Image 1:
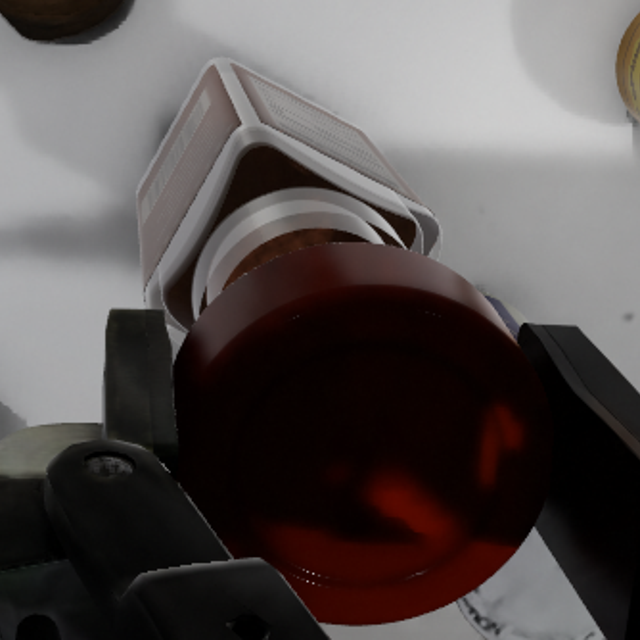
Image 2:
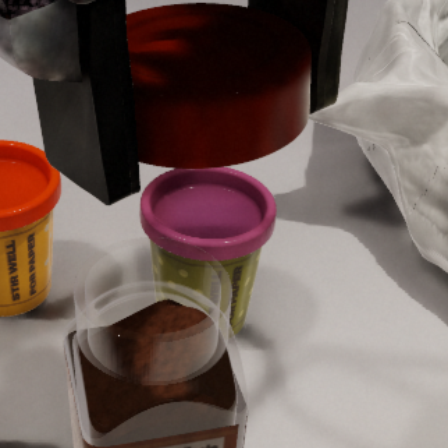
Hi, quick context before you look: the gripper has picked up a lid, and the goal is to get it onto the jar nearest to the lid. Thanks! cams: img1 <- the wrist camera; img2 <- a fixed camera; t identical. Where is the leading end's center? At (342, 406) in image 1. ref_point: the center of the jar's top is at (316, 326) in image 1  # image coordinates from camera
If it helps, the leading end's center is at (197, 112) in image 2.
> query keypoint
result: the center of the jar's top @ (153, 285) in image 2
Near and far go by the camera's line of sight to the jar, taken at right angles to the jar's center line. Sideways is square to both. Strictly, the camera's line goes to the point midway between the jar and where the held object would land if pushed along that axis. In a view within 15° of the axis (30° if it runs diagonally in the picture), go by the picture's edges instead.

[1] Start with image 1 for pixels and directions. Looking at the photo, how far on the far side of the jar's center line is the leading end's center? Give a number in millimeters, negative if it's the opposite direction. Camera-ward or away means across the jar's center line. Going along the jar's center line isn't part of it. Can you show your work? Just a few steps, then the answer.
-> Image 1: leading end at (342, 406), jar at (316, 326)
Image 2: leading end at (197, 112), jar at (153, 285)
Let g be the gap along the axis, d the offset away from image 1's camera, and s the offset to the right in image 1
s ≈ -0.8 mm
In image 1 it looks 10.2 mm out along the axis: 0.39 g + 0.92 d = 10.2
In image 2 it looks 34.4 mm out along the axis: 0.76 g + 0.3 d - 0.58 s = 34.4
Solving: g = 48.4 mm, d = -9.4 mm
=> -9.4

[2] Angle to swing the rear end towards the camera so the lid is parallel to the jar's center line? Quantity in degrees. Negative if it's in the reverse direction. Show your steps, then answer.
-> If it were straight, the lid would be seen about 26° from end-on
It's seen about 31° from end-on
Its rear end leans 31 - 26 = 5° further from the camera, so its leading end points nearer to the camera
=> 5
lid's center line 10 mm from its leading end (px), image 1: (359, 449)
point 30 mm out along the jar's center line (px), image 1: (348, 405)
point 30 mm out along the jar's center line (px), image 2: (154, 179)
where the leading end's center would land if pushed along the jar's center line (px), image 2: (189, 295)
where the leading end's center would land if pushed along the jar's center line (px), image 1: (290, 278)
